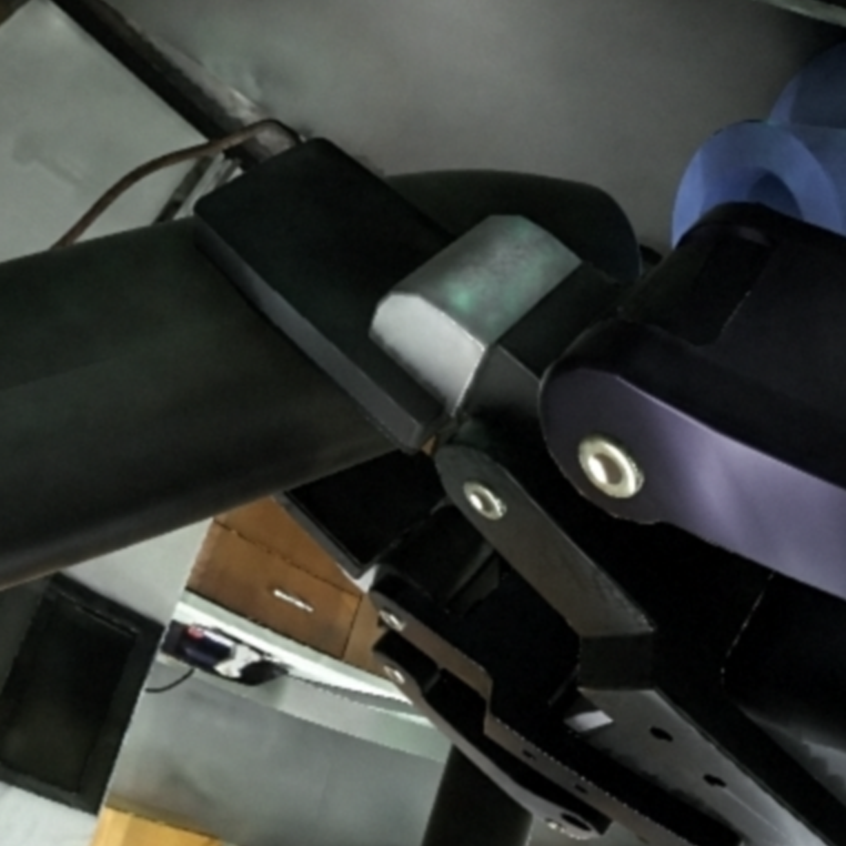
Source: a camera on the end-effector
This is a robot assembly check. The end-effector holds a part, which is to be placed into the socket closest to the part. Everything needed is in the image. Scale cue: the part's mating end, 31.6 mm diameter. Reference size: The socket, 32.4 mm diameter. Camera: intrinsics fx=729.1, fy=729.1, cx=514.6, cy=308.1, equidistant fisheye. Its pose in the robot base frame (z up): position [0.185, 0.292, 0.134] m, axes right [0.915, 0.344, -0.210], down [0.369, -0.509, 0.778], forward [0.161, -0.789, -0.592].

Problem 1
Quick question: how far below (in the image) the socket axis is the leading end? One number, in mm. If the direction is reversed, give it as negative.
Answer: -0.1
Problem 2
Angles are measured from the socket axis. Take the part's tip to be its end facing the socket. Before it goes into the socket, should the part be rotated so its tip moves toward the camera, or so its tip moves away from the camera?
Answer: It should be rotated so its tip moves toward the camera.
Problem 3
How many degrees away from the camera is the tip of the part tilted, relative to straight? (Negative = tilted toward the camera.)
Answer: 8°
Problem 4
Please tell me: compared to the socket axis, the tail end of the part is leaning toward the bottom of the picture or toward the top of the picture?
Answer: down
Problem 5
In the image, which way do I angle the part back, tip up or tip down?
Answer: Tip down
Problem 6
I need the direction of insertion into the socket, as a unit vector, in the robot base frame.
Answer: [0.85, 0.00, -0.52]
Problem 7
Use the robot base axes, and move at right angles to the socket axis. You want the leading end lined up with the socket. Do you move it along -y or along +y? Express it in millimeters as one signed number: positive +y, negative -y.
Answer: 0.2
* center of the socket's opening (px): (747, 243)
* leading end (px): (595, 251)
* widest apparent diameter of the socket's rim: 157 px
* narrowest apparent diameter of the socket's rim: 109 px
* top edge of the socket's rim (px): (741, 165)
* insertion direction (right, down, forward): [0.89, -0.09, 0.45]
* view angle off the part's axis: 50°
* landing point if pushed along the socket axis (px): (746, 242)
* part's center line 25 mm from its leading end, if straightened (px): (465, 260)
